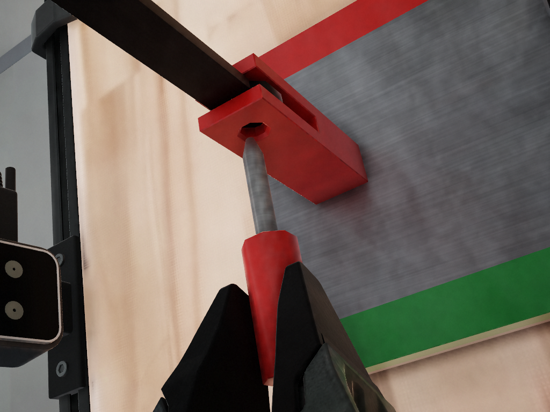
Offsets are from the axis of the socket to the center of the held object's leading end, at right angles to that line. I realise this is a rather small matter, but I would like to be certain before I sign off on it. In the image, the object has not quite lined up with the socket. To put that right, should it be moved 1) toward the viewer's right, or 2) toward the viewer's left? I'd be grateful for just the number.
1
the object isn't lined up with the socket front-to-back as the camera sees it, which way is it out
forward, toward the camera
